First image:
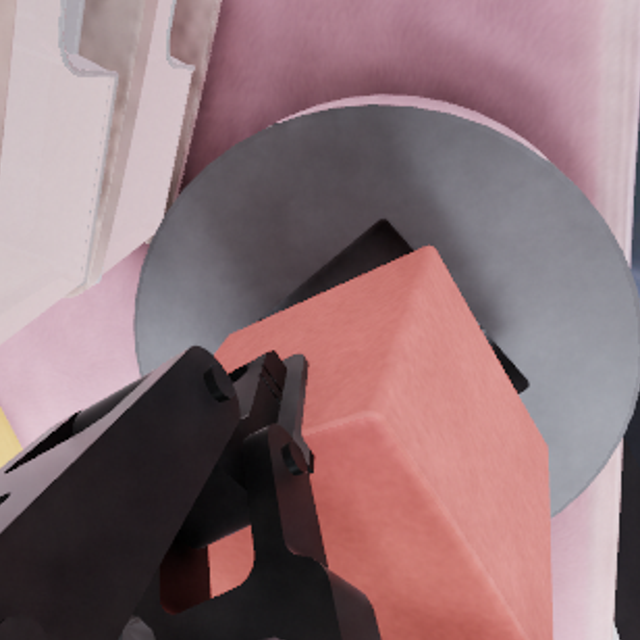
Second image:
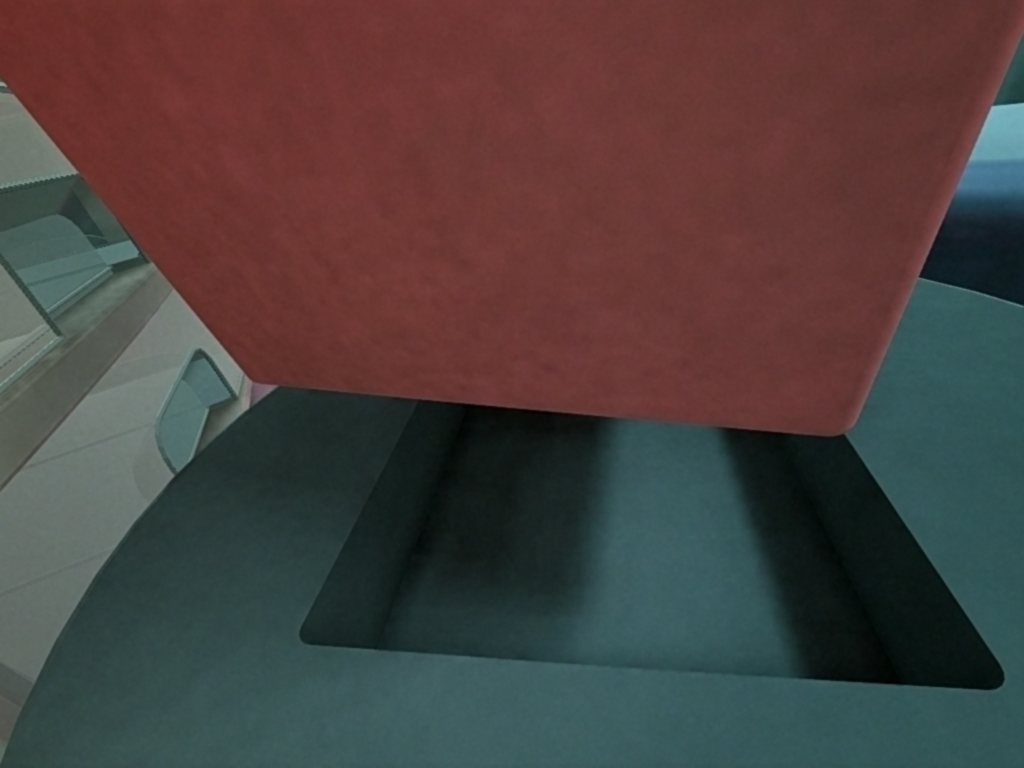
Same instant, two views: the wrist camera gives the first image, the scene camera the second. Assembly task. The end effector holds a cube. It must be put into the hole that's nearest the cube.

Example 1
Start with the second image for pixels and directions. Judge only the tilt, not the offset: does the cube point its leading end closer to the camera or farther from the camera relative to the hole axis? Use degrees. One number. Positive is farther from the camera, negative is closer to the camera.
10

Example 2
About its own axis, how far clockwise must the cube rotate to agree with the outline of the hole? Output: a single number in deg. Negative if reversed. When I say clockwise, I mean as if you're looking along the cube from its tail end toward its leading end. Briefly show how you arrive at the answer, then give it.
Across its leading end, its midline runs from x=373, y=256 to x=805, y=235
Matched to the hole, that would run from x=357, y=276 to x=794, y=212
So it's rolled about 11° clockwise
Answer: -11

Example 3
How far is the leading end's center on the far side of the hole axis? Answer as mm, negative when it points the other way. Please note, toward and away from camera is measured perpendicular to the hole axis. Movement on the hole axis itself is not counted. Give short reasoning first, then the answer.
The second image: leading end at x=552, y=247, hole at x=591, y=434
The first image: leading end at x=380, y=389, hole at x=370, y=368
Let g be the gap along the axis, d the offset away from the second image's camera, and s the offset to the right in the second image
s ≈ -2.0 mm
In the second image it looks 29.8 mm out along the axis: 0.76 g + 0.65 d + 0.01 s = 29.8
In the first image it looks 5.3 mm out along the axis: 0.47 g - 0.74 d + 0.49 s = 5.3
Solving: g = 30.1 mm, d = 10.6 mm
Answer: 10.6

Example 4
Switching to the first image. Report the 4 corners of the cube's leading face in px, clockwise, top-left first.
x=225, y=335, x=432, y=240, x=550, y=448, x=342, y=500

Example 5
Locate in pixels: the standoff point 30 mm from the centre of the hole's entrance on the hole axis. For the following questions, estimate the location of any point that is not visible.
x=361, y=414

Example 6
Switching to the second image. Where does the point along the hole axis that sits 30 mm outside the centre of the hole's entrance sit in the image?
x=569, y=269

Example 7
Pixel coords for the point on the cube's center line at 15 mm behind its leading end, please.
x=535, y=148

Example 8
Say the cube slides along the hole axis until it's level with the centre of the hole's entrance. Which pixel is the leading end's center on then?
x=575, y=400

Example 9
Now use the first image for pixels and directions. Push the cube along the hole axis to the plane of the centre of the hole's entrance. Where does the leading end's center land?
x=387, y=344

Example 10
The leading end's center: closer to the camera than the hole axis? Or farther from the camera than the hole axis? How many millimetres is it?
9.9 mm closer

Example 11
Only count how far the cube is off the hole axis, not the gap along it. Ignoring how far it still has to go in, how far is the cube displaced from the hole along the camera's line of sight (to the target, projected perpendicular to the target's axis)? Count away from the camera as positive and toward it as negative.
-9.9 mm
